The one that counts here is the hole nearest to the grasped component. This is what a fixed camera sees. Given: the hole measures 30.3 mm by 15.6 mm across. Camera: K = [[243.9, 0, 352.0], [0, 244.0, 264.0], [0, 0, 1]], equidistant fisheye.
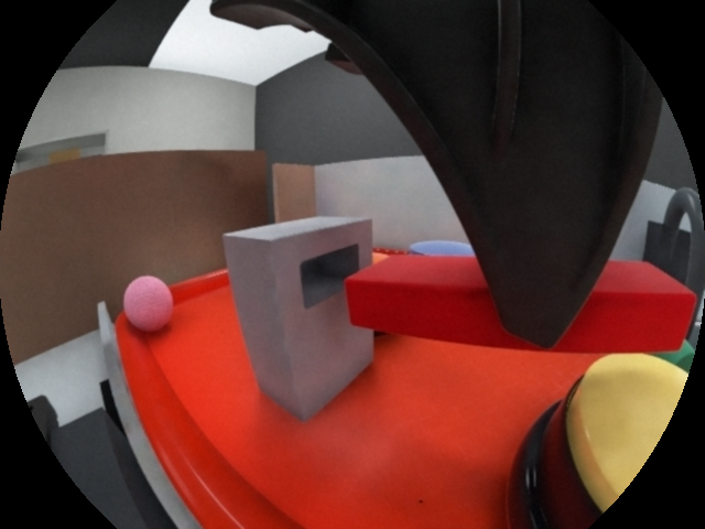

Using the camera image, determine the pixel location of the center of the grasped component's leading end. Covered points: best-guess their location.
(372, 286)
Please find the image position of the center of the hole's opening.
(334, 273)
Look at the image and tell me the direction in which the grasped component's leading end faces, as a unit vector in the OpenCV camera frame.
[-0.82, -0.03, 0.57]
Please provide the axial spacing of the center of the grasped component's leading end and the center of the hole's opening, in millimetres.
15.1 mm
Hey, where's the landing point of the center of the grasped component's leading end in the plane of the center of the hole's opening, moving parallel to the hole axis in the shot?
(334, 277)
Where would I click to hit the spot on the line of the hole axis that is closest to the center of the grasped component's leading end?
(372, 281)
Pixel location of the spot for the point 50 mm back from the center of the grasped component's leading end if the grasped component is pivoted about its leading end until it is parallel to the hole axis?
(542, 319)
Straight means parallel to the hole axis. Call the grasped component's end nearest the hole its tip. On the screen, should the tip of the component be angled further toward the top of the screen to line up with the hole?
Yes
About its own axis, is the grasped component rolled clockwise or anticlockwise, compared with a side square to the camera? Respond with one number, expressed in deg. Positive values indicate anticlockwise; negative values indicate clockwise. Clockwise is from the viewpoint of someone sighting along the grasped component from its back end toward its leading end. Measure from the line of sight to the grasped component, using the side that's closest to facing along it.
21.7
